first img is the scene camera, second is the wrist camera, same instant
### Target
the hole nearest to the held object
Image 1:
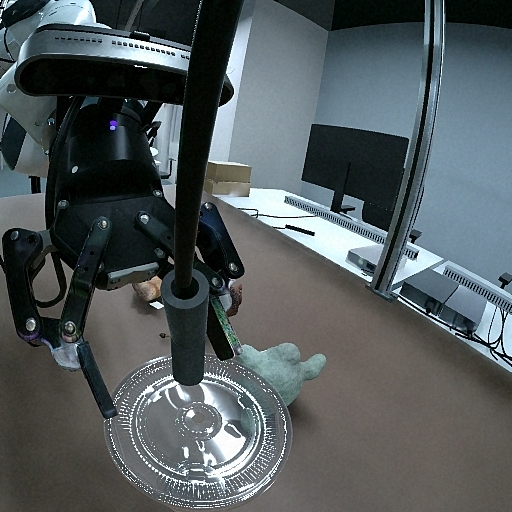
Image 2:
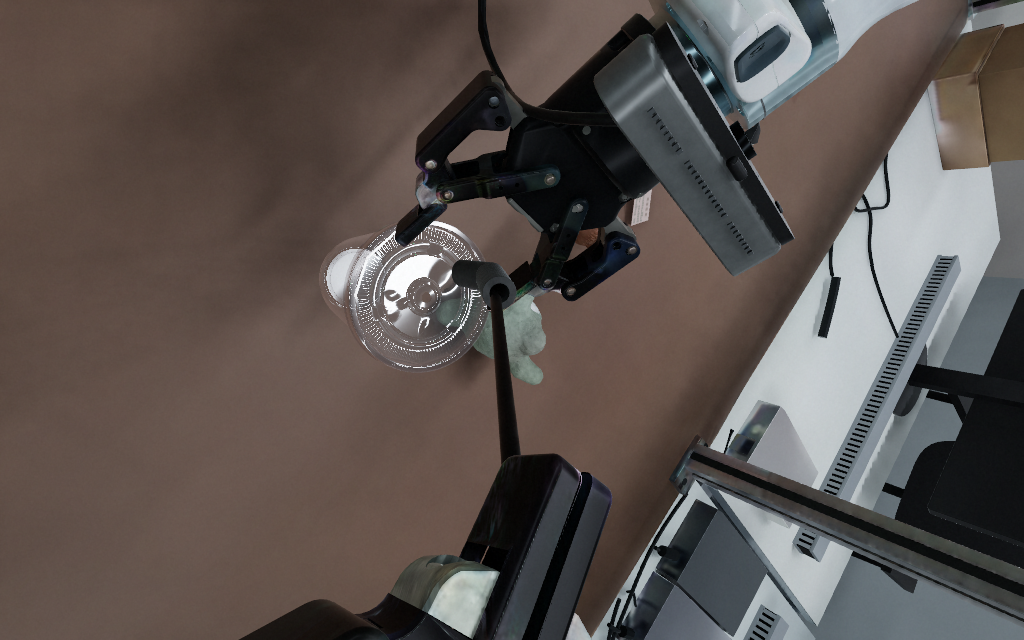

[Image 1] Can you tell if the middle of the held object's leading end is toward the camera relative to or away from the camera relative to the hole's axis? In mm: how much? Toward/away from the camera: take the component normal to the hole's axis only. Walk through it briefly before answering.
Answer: Image 1: leading end at [182, 280], hole at [184, 287]
Image 2: leading end at [495, 298], hole at [499, 293]
Let g be the gap along the axis, d the offset away from image 1's camera, and s the offset to the right in image 1
s ≈ -0.5 mm
In image 1 it looks 2.2 mm out along the axis: 0.53 g + 0.85 d = 2.2
In image 2 it looks -3.2 mm across the axis (right is positive): 1.0 d - 0.1 s = -3.2
Solving: g = 9.4 mm, d = -3.2 mm
Final answer: toward, 3.2 mm

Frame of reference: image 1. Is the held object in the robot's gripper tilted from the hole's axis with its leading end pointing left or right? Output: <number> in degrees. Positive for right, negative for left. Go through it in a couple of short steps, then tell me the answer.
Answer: Leading end at [182, 280]
50 mm back along its center line: [192, 159]
If it were straight, that would be at [180, 143]
The difference has a component of 12.5 px right
At about 5.04 px/mm, that's 12.5 / 5.04 = 2.5 mm
Its back end leans asin(2.5 / 50) = 3° that way, so its leading end points left
Final answer: -3

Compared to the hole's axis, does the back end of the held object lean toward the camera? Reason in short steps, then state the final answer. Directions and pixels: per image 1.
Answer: If it were straight, the held object would be seen about 33° from end-on
It's seen about 27° from end-on
Its back end leans 33 - 27 = 6° toward the camera, so its leading end points away from the camera
Final answer: yes
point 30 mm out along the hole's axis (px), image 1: [182, 230]
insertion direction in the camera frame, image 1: [-0.19, 0.62, 0.76]
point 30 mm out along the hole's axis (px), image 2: [507, 307]
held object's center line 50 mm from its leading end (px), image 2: [499, 336]
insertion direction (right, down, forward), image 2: [-0.15, -0.27, 0.95]
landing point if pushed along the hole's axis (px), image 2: [493, 294]
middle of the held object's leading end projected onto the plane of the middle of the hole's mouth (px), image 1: [183, 294]
